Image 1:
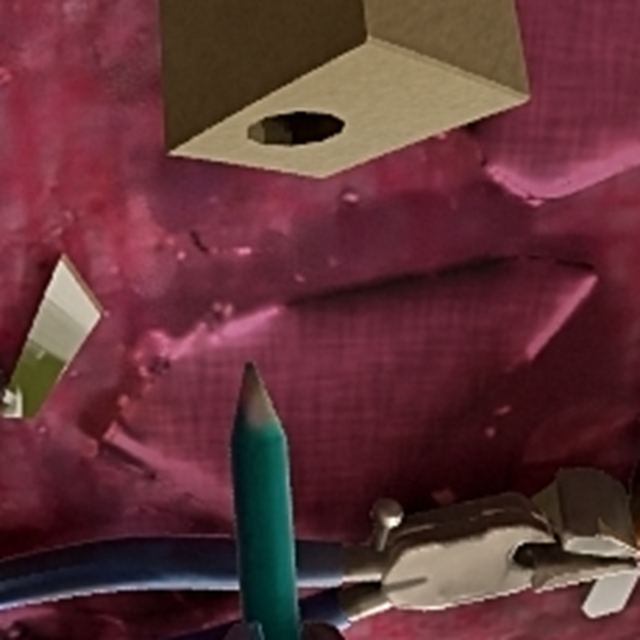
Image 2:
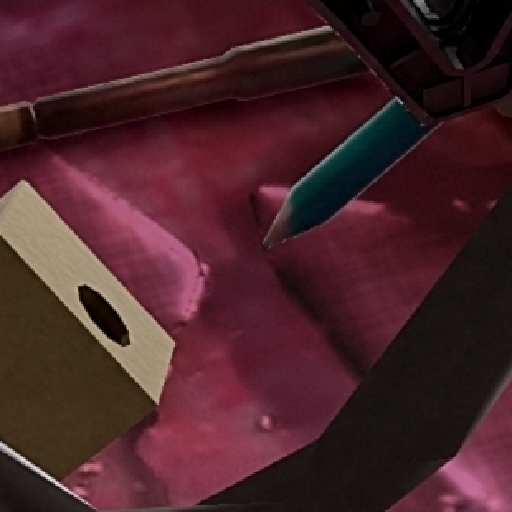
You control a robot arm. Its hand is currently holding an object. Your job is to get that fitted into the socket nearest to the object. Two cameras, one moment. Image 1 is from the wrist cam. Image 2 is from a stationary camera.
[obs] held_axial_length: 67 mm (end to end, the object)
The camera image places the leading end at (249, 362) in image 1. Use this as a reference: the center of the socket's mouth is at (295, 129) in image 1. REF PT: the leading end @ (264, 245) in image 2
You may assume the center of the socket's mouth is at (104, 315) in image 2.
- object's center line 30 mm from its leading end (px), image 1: (266, 614)
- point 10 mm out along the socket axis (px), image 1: (301, 207)
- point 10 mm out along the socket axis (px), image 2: (151, 277)
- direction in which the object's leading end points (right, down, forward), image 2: [-0.63, 0.65, 0.42]
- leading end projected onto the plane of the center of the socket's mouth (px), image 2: (126, 354)
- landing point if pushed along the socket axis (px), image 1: (234, 139)
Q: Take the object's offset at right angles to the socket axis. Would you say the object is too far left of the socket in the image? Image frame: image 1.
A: Yes
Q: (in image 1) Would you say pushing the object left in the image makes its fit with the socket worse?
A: Yes
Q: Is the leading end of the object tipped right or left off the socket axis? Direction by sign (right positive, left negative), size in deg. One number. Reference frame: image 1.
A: 0
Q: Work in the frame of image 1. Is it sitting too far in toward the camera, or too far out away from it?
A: Too far out away from it
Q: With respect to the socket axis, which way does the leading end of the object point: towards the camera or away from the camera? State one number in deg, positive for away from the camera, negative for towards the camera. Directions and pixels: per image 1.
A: 4
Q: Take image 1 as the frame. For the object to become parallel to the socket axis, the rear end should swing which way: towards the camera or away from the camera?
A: away
